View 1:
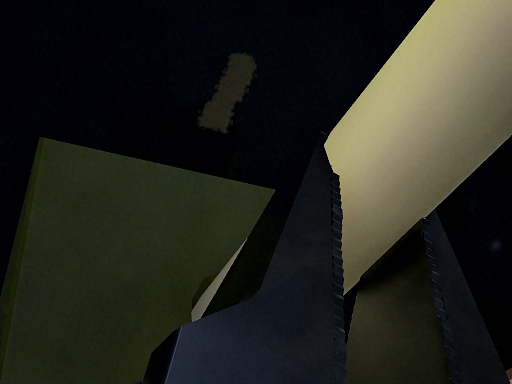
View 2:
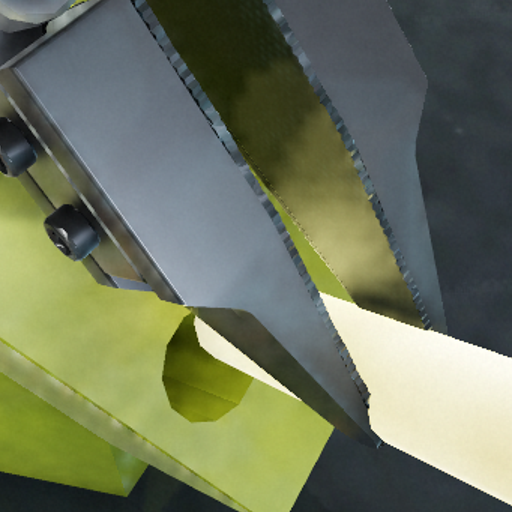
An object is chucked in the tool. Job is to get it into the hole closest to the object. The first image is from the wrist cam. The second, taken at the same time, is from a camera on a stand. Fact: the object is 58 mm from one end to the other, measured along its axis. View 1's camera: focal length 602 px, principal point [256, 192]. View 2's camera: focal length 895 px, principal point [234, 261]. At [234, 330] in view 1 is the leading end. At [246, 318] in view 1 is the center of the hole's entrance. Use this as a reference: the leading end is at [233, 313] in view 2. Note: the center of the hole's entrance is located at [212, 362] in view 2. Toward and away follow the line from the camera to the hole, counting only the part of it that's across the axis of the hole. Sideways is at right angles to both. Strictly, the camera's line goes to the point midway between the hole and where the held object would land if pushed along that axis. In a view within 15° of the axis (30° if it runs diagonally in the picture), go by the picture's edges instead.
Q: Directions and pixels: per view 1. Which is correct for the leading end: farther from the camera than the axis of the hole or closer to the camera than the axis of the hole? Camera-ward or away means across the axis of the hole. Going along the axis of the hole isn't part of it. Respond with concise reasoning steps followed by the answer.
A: View 1: leading end at [234, 330], hole at [246, 318]
View 2: leading end at [233, 313], hole at [212, 362]
Let g be the gap along the axis, d the offset away from view 1's camera, and s the offset to the right in view 1
s ≈ -0.4 mm
In view 1 it looks -2.5 mm out along the axis: 0.66 g + 0.75 d = -2.5
In view 2 it looks -7.7 mm across the axis (down is positive): 0.78 d + 0.63 s = -7.7
Solving: g = 7.1 mm, d = -9.5 mm
=> closer

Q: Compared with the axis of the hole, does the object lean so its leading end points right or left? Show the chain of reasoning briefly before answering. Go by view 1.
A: Leading end at [234, 330]
50 mm back along its center line: [478, 62]
If it were straight, that would be at [439, 42]
The difference has a component of 43.9 px right
At about 10.75 px/mm, that's 43.9 / 10.75 = 4.1 mm
Its back end leans asin(4.1 / 50) = 5° that way, so its leading end points left
=> left
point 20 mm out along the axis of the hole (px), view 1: [301, 241]
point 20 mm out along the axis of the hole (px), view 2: [305, 394]
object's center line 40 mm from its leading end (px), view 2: [450, 403]
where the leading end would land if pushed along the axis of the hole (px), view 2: [203, 304]
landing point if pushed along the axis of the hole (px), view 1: [217, 355]

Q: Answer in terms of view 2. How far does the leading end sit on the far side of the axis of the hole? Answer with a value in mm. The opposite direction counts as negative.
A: -5.3
